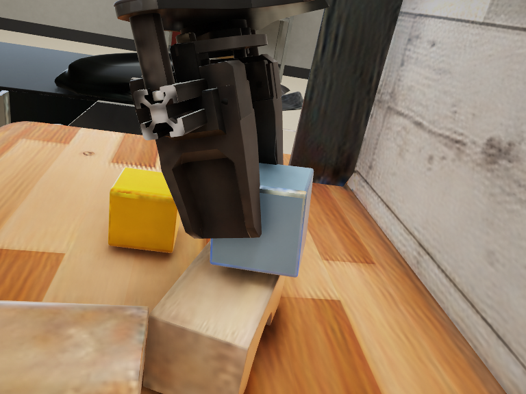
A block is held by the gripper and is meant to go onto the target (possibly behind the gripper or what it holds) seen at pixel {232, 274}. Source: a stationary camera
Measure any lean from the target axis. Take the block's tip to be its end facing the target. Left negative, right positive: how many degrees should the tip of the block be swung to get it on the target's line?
-6°
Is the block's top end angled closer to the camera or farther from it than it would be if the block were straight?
It's angled farther from the camera.
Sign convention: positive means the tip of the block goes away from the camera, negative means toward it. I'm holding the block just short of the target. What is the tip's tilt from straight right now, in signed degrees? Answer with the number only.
-4
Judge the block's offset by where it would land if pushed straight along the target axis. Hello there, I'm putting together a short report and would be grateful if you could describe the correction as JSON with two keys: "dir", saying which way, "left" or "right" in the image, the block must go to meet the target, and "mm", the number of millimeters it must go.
{"dir": "left", "mm": 8.1}
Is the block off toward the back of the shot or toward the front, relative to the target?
Toward the back
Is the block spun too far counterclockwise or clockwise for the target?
Counterclockwise
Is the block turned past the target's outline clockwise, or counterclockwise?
counterclockwise
